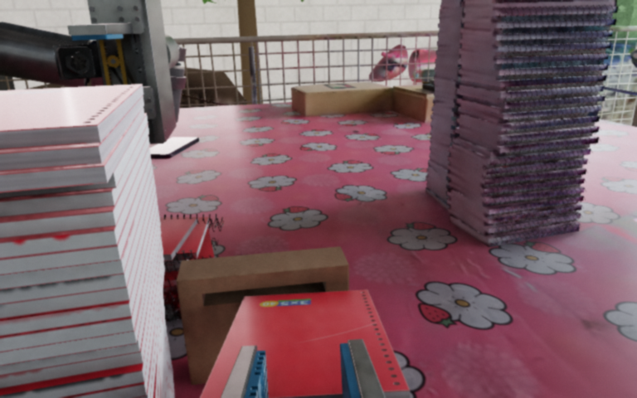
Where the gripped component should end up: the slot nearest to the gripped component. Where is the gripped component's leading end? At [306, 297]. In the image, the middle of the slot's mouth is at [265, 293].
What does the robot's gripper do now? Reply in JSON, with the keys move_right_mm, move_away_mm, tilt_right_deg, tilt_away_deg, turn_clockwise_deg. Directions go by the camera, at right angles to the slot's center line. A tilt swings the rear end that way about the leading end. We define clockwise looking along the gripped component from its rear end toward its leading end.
{"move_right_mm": -26.4, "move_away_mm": 2.9, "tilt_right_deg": 6, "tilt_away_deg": 14, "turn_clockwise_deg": 0}
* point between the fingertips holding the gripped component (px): [303, 372]
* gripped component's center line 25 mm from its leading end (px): [306, 310]
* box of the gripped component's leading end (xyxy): [244, 289, 368, 304]
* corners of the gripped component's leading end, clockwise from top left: [244, 296], [367, 289], [368, 298], [244, 304]
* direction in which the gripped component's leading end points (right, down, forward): [-0.02, -0.10, 0.99]
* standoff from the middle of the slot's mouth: 1.86 cm
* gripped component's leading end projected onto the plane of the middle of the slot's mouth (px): [302, 283]
